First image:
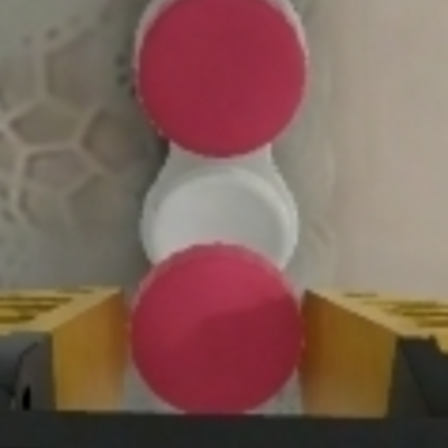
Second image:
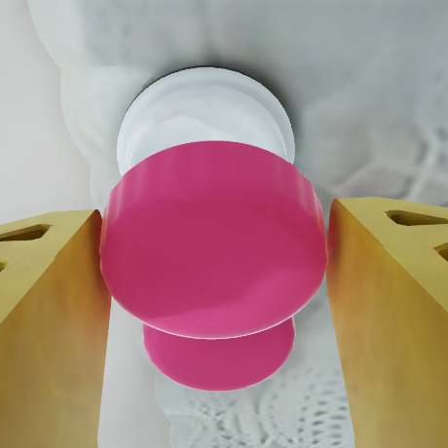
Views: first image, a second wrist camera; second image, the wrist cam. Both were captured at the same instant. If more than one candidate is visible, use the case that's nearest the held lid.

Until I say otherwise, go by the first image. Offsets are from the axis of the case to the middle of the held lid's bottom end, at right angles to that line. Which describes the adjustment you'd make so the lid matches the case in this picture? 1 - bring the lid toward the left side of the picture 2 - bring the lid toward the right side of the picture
2
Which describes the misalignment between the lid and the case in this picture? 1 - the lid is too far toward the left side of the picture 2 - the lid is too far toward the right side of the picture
1
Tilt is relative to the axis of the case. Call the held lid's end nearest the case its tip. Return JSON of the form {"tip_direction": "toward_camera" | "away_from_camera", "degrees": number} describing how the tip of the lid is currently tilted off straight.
{"tip_direction": "away_from_camera", "degrees": 8.2}
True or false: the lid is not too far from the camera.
False
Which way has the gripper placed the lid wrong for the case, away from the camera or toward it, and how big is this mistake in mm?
Away from the camera, 5.0 mm.
